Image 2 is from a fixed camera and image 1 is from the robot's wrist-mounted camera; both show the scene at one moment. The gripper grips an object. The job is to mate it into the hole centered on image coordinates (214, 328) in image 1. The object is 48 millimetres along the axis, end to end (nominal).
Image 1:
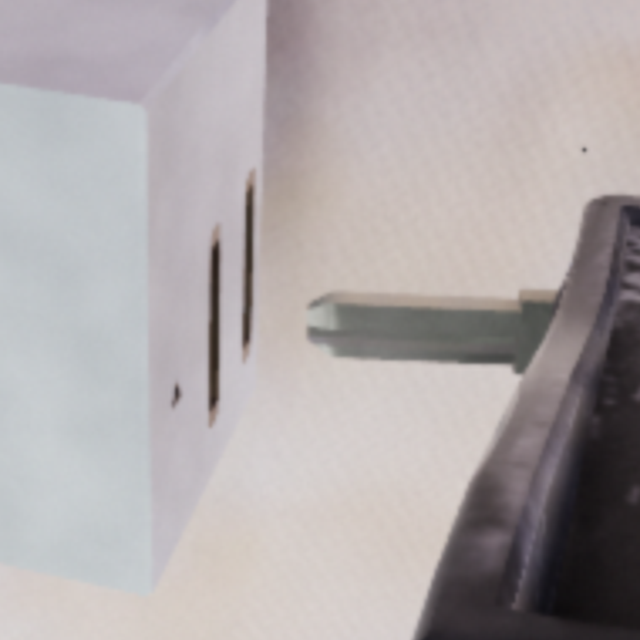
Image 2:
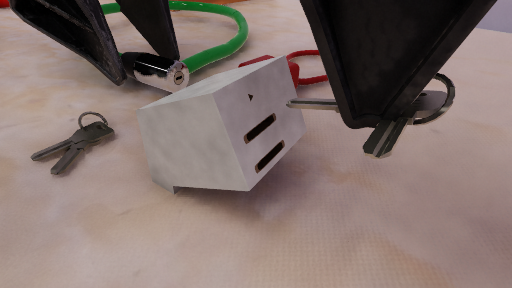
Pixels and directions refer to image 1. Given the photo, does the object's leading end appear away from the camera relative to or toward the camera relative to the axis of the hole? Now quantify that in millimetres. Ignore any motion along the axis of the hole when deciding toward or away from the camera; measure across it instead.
Toward, 8.0 mm

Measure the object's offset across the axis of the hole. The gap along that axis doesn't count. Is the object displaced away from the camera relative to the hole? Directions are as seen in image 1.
No

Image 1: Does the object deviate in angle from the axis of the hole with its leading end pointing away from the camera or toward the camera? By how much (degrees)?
Toward, 9 degrees

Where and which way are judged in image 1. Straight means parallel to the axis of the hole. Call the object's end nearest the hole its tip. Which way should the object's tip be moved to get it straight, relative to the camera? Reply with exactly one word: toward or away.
away

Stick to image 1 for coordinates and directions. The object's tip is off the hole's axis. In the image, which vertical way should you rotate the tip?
Up

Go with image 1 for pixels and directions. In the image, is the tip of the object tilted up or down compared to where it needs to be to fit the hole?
down
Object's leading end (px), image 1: (307, 322)
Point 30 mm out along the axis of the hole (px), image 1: (537, 379)
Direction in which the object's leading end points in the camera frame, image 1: [-1.00, -0.05, 0.01]
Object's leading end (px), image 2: (287, 103)
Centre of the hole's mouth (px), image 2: (261, 127)
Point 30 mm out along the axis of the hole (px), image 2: (341, 119)
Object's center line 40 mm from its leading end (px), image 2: (419, 108)
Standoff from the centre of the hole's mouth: 10.1 mm
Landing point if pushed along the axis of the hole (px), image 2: (264, 106)
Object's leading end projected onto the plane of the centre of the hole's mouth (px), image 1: (196, 304)

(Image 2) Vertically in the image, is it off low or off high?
High
